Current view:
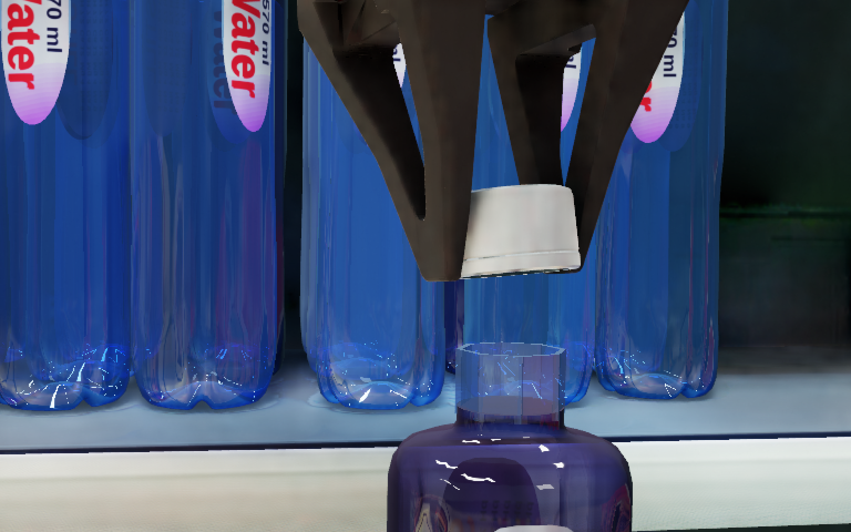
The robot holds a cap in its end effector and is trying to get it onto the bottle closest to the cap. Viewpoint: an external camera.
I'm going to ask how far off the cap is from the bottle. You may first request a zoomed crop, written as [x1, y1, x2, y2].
[380, 120, 670, 410]
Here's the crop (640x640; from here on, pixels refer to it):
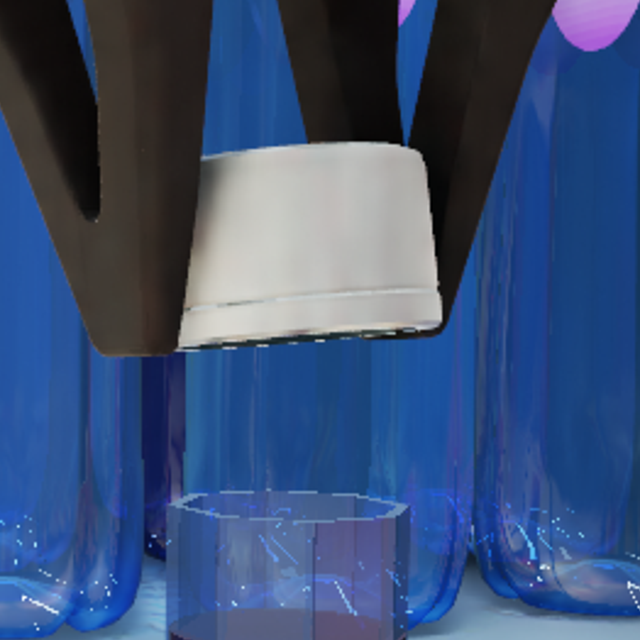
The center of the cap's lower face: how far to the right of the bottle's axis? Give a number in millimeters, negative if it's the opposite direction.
+0.2
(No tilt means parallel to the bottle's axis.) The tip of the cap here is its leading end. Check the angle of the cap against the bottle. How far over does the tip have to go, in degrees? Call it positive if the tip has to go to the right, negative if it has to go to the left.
-6.1°
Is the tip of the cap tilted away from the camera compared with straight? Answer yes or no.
no
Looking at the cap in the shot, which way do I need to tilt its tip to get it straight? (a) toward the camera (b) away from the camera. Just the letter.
b
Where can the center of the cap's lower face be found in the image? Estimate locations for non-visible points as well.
(294, 339)
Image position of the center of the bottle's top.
(289, 505)
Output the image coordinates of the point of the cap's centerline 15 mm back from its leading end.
(282, 202)
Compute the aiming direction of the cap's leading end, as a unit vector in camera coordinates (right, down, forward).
[0.08, 1.00, -0.05]
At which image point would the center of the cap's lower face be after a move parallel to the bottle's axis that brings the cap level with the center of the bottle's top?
(291, 504)
